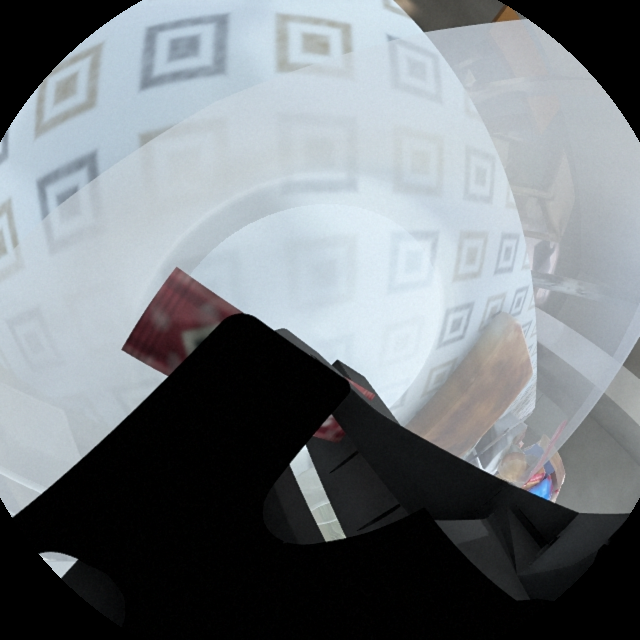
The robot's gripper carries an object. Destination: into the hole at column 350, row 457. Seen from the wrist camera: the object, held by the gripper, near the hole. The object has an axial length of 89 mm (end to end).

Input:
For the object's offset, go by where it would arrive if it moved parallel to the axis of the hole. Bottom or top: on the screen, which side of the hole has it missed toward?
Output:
top
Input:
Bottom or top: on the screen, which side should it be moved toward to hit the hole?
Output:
bottom
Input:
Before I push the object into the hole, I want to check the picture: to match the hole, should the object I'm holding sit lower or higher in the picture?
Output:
lower
